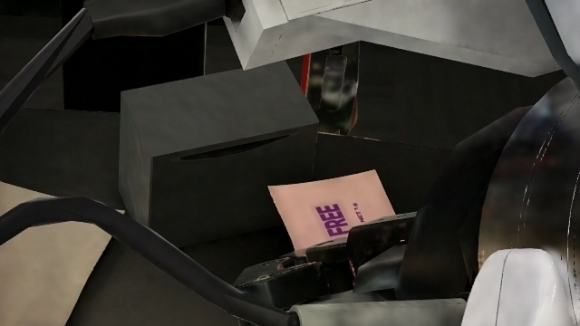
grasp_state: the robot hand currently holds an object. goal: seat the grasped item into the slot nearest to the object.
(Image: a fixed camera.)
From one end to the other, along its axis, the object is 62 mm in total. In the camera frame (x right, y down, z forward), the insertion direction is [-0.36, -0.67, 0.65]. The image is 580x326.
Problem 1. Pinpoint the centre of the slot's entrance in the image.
(235, 149)

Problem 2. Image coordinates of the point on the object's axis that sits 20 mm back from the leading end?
(341, 224)

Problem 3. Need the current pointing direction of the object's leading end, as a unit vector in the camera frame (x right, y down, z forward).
[-0.29, -0.69, 0.66]

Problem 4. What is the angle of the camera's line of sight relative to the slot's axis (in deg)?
48 degrees

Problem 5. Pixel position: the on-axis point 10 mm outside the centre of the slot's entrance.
(246, 171)

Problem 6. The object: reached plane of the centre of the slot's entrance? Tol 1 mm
No

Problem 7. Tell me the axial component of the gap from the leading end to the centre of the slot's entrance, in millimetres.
13.6 mm

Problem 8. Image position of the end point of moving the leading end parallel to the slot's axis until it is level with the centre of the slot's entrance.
(305, 150)

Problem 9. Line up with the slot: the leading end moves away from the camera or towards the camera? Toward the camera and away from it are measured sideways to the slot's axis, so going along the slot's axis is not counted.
Towards

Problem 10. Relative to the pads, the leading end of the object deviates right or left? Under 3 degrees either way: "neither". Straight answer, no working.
Right

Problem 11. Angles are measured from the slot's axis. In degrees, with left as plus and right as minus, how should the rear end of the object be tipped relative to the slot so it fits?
-4°

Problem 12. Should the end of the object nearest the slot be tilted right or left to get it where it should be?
left

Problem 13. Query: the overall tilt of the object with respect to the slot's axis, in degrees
4 degrees
